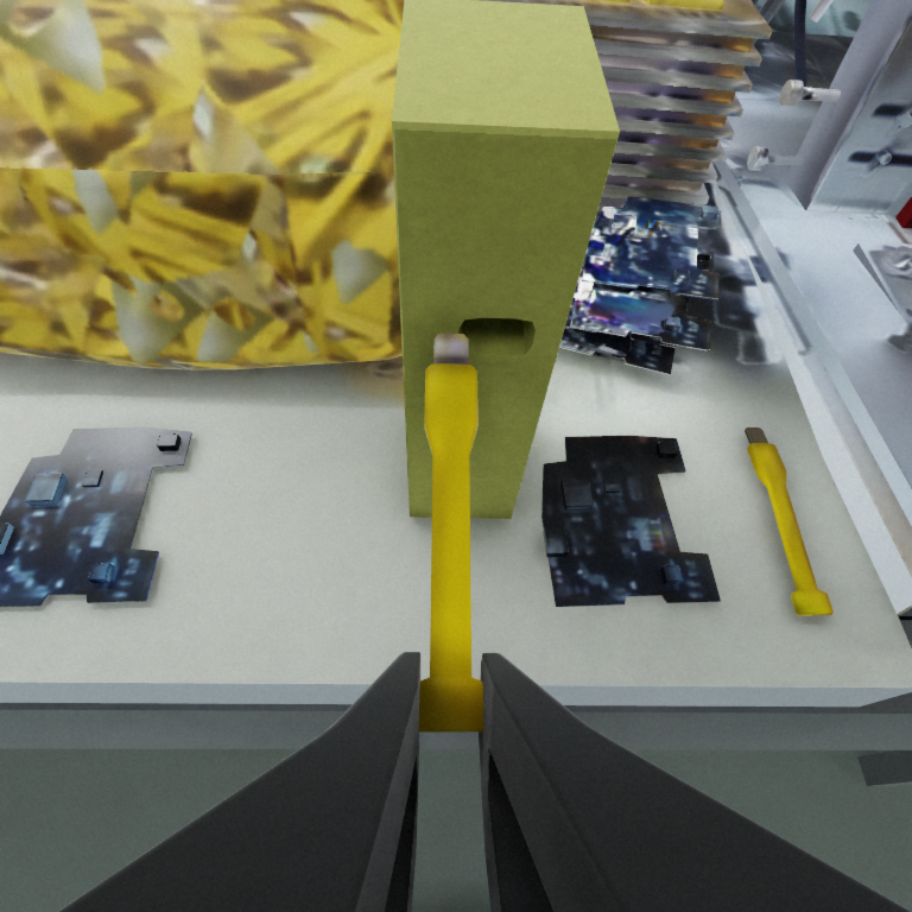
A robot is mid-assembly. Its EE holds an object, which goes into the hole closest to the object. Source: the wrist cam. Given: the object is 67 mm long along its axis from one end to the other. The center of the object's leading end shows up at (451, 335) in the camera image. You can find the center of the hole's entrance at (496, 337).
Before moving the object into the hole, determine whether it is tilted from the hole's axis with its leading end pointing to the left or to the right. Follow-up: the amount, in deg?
1 deg right
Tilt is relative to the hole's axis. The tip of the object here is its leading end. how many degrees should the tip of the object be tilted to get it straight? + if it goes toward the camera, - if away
-12°
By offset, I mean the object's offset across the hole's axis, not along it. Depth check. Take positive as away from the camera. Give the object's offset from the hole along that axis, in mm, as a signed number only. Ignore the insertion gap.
-7
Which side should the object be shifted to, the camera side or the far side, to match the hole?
The far side, 7 mm.
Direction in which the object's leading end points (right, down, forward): [0.00, -0.94, 0.35]
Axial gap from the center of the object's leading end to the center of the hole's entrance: 6 mm
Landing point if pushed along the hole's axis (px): (451, 312)
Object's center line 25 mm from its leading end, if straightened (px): (451, 447)
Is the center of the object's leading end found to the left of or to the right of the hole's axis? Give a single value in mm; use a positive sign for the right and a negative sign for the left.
-9
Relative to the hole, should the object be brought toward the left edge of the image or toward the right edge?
It should be brought toward the right edge.
